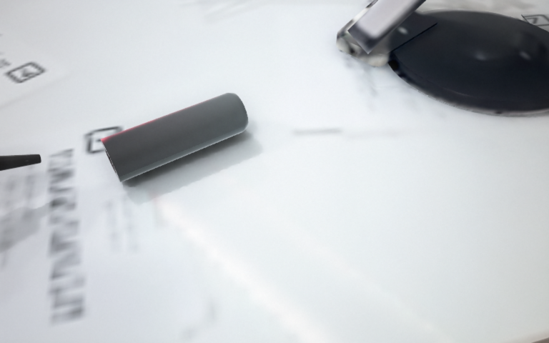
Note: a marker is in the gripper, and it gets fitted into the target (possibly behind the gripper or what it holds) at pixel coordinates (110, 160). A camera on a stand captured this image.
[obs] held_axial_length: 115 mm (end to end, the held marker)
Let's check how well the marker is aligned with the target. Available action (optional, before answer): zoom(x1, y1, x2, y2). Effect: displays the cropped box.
zoom(0, 70, 170, 240)
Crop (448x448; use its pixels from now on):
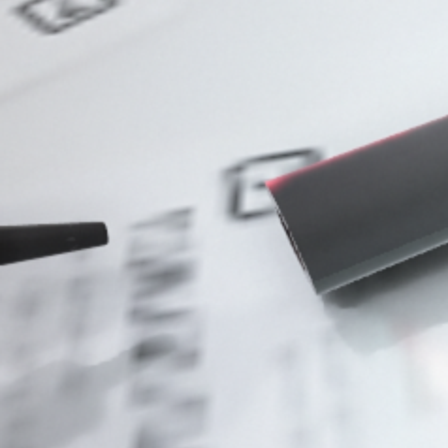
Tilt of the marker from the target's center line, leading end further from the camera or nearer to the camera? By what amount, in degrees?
Further, 12°
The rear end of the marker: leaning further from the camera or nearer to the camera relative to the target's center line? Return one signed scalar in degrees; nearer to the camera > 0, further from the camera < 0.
12
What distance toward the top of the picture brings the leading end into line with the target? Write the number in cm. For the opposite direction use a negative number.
-0.85
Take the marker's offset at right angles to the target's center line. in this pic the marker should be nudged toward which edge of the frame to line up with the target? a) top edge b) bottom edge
b
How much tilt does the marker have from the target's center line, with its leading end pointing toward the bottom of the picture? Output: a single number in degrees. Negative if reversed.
14
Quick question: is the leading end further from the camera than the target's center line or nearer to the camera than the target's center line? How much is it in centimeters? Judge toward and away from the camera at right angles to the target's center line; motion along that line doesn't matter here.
Hard to tell from this view: probably between 0.10 cm nearer and 1.90 cm further. A closer look or another angle would help.
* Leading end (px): (106, 233)
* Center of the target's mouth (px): (290, 239)
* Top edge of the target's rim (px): (275, 205)
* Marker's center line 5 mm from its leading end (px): (58, 238)
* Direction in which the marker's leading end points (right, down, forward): [0.80, -0.15, 0.58]
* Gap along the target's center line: 1.84 cm
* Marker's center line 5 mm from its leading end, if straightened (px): (62, 249)
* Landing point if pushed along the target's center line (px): (260, 176)
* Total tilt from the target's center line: 19°
